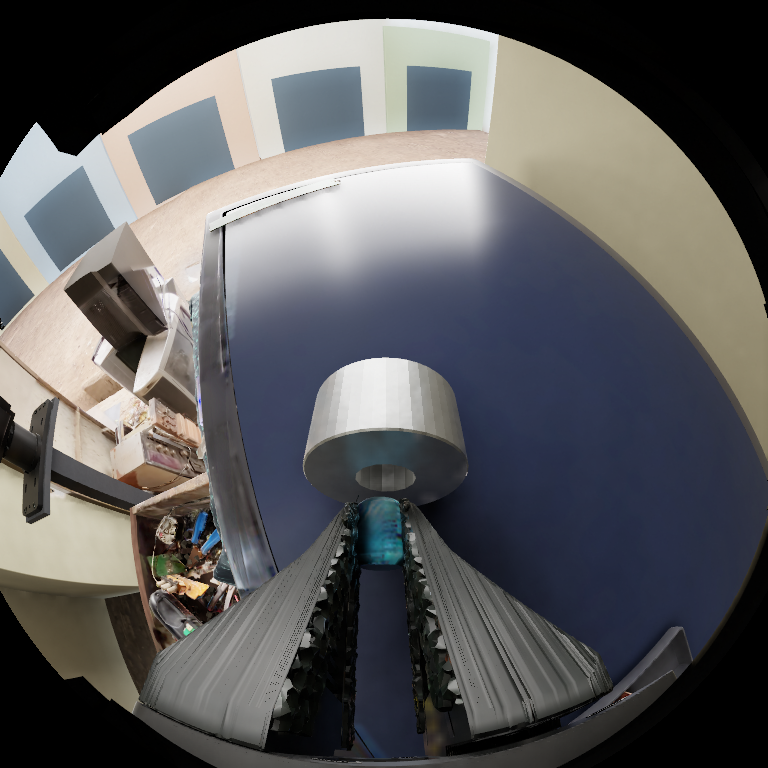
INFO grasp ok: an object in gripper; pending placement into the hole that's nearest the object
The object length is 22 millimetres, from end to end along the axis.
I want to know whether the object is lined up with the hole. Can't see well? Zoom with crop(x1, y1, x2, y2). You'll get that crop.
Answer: crop(300, 430, 460, 590)
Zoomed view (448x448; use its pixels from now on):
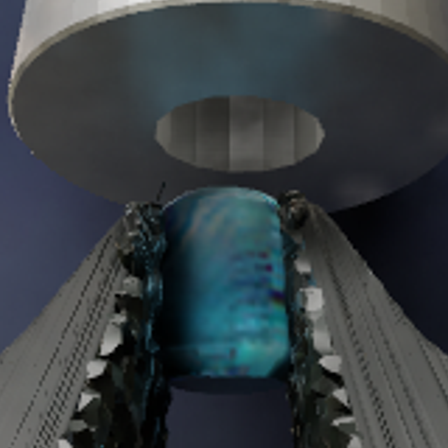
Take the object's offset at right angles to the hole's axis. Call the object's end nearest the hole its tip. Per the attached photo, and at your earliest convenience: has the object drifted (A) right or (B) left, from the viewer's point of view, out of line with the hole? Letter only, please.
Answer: B
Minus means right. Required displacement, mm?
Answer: -2 mm
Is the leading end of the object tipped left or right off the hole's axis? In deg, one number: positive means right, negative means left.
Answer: -0.4
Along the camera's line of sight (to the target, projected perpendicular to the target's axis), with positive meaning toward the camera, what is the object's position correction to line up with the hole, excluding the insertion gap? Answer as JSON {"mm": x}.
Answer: {"mm": 2}
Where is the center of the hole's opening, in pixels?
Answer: (239, 137)
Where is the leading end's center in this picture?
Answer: (225, 207)
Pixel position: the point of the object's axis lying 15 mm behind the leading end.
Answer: (224, 325)
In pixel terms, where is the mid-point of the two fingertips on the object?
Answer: (225, 240)
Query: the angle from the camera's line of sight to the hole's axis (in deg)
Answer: 62.2
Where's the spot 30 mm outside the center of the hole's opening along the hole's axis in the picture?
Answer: (237, 375)
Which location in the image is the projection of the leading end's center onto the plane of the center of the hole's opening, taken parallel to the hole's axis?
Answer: (226, 143)
